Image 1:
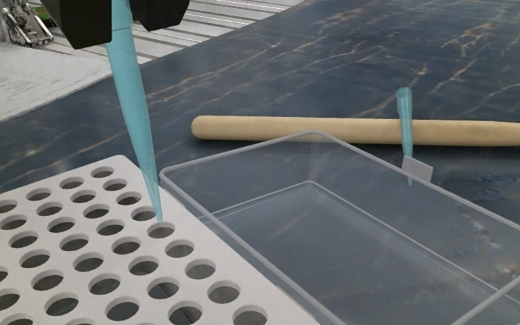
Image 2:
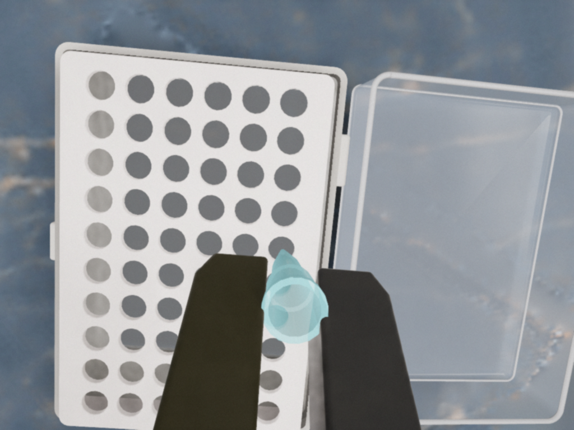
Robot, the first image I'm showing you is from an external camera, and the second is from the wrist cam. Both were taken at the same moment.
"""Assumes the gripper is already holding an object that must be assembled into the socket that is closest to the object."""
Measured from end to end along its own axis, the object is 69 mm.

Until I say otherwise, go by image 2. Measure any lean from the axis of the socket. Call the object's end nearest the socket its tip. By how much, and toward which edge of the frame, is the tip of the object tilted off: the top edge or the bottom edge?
8° toward the bottom edge
